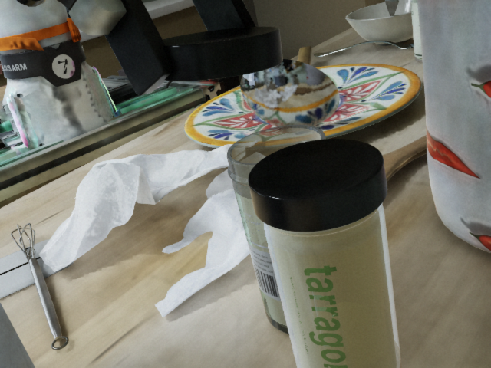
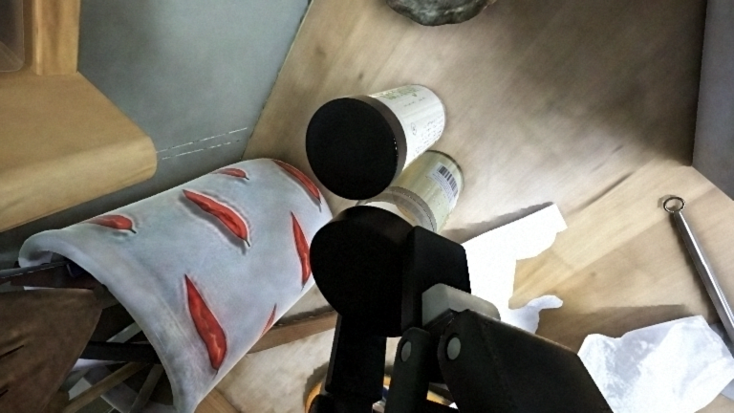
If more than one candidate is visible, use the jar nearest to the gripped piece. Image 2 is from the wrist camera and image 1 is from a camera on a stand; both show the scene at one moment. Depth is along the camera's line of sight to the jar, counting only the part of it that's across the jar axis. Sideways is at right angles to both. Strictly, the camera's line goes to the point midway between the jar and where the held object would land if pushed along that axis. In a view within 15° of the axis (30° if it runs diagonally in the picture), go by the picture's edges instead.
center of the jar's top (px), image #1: [275, 143]
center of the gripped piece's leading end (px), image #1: [219, 67]
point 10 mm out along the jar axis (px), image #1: [271, 123]
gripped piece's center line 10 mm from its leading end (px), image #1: [216, 42]
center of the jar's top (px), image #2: [384, 239]
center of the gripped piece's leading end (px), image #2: [379, 264]
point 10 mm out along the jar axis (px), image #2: [377, 247]
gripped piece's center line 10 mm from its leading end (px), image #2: [366, 278]
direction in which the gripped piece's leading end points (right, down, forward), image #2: [0.51, -0.42, 0.75]
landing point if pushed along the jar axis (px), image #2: [412, 220]
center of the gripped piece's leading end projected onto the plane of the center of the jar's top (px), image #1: [242, 160]
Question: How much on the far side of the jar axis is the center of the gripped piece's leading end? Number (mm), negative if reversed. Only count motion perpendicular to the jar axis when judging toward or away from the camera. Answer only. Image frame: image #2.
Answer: -19.8
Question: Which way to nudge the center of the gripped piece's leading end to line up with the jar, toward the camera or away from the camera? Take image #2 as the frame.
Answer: away
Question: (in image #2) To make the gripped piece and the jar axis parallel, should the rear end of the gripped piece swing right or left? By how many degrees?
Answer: right, 3°
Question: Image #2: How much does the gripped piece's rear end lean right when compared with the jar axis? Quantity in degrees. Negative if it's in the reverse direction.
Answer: -3
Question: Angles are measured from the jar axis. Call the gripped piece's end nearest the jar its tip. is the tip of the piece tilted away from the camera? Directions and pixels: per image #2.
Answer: no
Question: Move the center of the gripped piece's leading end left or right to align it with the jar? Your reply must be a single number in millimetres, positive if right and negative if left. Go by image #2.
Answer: -5.2
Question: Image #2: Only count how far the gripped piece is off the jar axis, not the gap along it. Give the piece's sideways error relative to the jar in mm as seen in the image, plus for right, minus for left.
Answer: +5.2 mm
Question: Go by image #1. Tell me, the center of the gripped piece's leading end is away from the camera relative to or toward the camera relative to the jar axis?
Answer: toward
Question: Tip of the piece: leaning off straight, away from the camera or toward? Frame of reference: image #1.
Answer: Toward
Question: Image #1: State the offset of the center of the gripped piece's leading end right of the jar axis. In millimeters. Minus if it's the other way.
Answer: -16.5
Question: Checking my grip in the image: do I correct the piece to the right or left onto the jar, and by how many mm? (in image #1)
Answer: Right, 16.5 mm
